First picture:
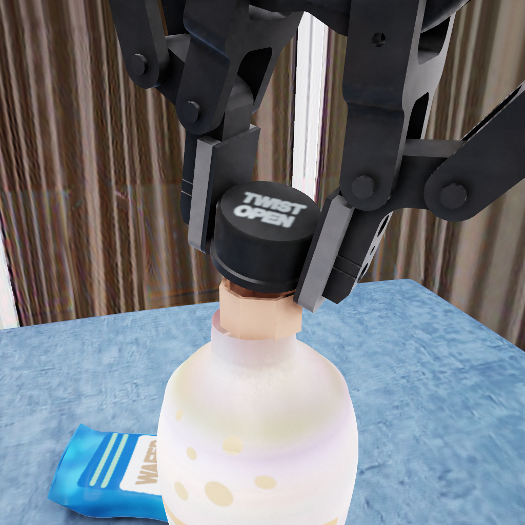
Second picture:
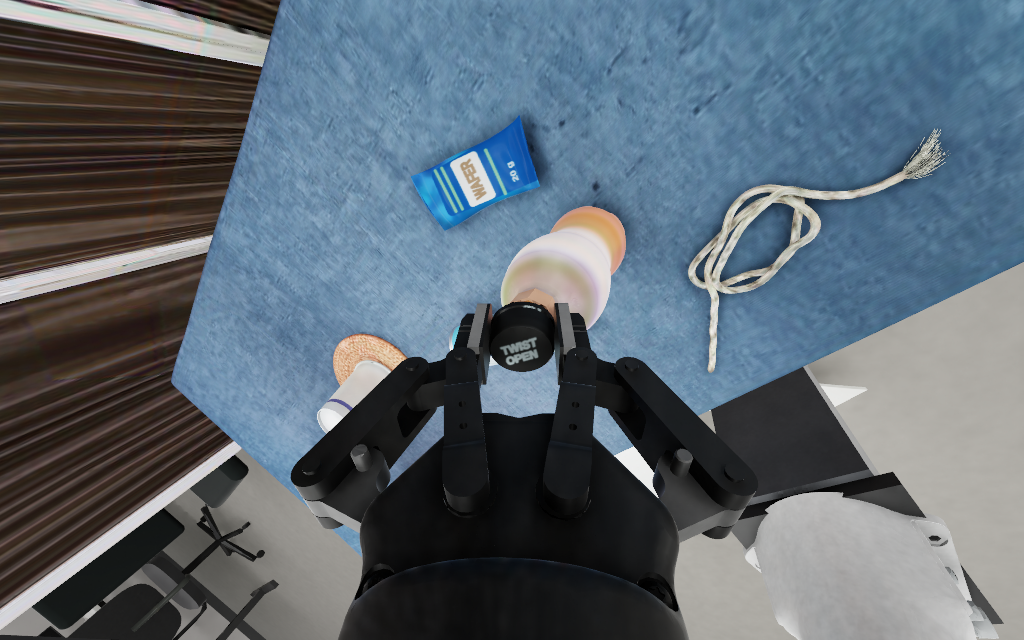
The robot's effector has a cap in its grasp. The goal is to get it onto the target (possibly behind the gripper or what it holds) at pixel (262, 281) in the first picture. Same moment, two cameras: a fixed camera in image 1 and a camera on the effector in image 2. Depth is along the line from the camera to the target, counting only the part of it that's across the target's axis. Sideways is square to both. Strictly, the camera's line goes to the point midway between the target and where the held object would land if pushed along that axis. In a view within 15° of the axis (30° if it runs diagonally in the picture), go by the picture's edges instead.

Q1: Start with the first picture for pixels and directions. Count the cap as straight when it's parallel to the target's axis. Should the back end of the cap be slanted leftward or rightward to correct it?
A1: It should be slanted leftward.

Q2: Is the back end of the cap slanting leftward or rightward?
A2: It slants rightward.

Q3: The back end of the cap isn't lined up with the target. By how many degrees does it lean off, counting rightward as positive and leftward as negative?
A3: +8°

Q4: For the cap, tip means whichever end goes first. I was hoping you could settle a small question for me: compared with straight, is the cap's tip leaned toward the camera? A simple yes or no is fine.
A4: No

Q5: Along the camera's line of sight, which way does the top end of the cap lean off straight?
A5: Toward the camera

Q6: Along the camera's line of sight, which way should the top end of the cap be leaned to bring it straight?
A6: Away from the camera
